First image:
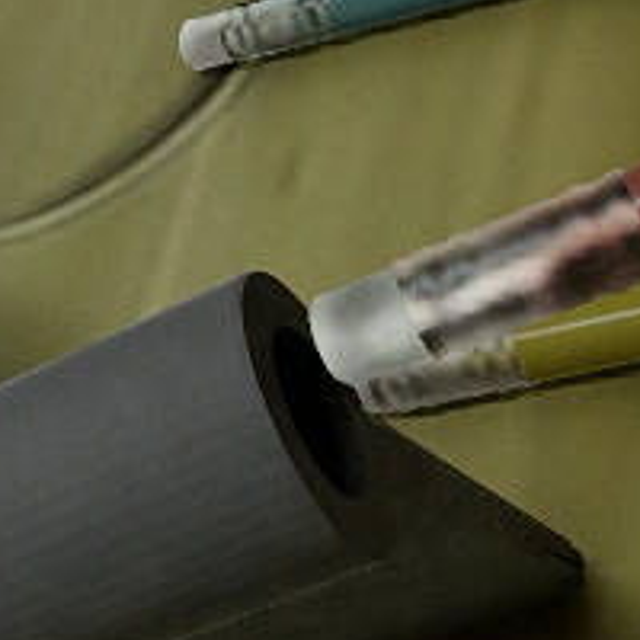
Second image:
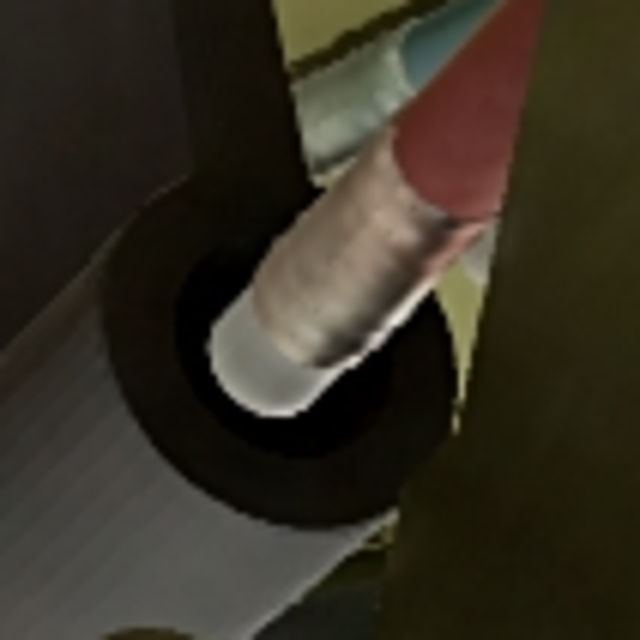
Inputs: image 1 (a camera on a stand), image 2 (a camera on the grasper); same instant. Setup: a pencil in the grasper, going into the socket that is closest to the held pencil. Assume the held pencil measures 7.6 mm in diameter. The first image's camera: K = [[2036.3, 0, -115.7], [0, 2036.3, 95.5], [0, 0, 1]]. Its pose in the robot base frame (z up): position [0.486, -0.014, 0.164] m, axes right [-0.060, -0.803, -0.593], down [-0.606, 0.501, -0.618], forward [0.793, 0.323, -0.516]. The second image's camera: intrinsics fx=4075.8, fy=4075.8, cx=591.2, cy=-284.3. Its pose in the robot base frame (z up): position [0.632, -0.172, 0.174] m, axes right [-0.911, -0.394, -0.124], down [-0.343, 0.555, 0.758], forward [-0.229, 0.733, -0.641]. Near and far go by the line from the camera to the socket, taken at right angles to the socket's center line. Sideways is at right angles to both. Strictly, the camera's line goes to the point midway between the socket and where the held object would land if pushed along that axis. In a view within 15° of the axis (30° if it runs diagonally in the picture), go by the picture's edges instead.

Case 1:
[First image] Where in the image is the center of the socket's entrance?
(320, 412)
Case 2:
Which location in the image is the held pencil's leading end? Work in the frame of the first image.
(325, 345)
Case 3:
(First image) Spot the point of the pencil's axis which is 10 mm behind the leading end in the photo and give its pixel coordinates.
(460, 292)
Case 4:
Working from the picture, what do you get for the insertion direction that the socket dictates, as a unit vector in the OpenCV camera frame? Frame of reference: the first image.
[-0.80, 0.44, 0.40]
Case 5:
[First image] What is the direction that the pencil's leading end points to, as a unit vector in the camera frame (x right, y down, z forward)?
[-0.84, 0.40, 0.36]
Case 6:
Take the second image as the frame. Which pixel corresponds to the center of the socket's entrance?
(284, 344)
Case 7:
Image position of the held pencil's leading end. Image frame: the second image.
(258, 367)
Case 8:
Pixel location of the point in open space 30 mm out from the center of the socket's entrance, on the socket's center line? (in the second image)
(542, 99)
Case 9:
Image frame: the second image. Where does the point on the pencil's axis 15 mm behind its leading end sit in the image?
(384, 232)
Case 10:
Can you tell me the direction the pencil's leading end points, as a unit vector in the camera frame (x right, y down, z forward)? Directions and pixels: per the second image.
[-0.49, 0.57, 0.66]
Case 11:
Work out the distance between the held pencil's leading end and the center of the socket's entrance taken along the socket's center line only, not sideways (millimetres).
2.7
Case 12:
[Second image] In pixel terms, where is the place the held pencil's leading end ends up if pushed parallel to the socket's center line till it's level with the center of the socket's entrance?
(237, 387)
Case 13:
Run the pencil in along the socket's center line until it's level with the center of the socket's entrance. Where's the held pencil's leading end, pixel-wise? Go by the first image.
(290, 360)
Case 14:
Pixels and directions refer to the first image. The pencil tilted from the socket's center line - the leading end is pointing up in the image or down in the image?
up
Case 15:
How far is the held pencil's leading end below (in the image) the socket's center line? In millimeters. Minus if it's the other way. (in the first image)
-4.1
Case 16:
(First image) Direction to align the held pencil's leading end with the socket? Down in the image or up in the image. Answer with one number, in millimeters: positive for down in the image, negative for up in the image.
+4.1
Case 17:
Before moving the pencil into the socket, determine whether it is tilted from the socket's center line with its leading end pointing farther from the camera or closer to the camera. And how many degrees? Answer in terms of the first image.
3° closer
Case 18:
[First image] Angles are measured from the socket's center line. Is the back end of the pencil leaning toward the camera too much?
No
